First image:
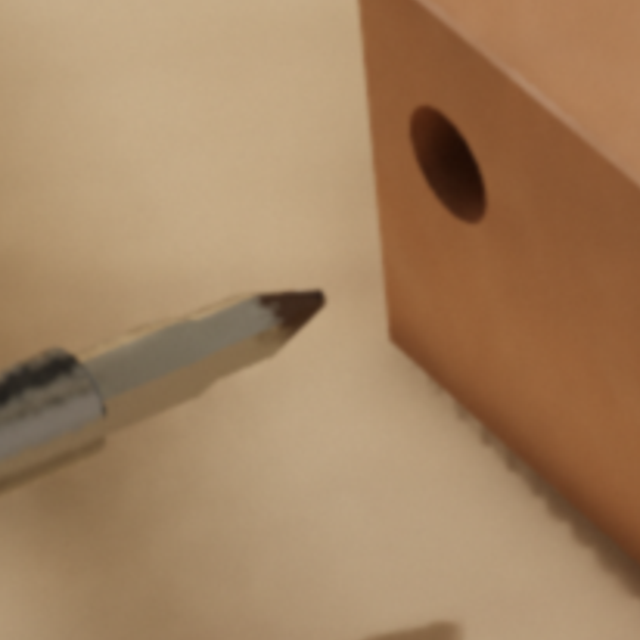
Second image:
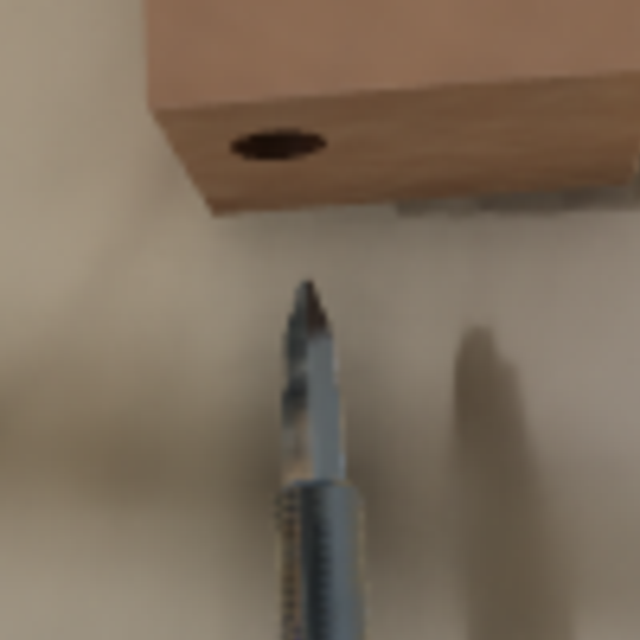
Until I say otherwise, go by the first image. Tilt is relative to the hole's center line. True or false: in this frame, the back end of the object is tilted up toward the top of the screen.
True
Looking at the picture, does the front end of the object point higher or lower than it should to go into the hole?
lower
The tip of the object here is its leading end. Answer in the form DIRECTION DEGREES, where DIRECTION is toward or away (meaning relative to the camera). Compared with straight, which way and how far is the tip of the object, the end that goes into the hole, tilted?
away 3.6
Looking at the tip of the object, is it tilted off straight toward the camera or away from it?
Away
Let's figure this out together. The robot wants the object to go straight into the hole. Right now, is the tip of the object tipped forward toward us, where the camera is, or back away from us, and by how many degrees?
Back away from us, 3.6 degrees.
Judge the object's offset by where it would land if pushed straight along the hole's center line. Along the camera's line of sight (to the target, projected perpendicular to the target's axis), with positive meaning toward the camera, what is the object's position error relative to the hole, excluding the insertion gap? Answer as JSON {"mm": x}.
{"mm": -2.1}
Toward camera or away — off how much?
2.1 mm away from the camera.
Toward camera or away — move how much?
2.1 mm toward the camera.
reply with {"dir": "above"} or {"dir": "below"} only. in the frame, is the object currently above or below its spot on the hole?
{"dir": "below"}
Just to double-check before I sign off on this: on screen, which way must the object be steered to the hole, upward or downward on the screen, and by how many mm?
Upward, 4.5 mm
